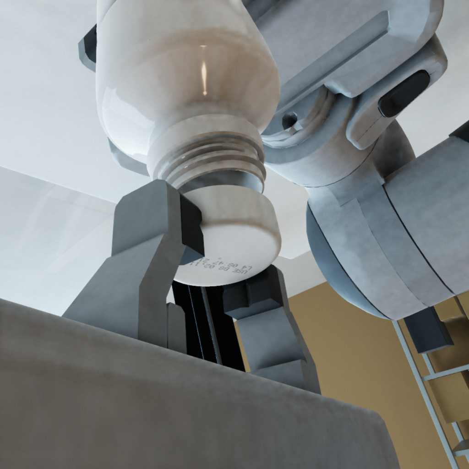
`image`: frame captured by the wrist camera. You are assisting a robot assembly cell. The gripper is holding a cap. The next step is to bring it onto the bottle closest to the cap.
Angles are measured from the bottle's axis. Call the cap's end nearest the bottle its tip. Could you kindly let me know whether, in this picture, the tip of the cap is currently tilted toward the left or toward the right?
The tip is tilted toward the right.
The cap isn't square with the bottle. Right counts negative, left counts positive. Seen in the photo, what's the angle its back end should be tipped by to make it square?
-3.7°
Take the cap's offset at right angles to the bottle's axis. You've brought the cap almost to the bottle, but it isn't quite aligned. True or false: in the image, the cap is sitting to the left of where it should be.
True
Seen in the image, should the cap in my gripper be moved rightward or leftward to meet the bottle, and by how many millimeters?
Rightward, 2.4 mm
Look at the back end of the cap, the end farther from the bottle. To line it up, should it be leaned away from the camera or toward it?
Away
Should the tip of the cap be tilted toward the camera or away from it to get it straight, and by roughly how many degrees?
Toward the camera, 8.3°
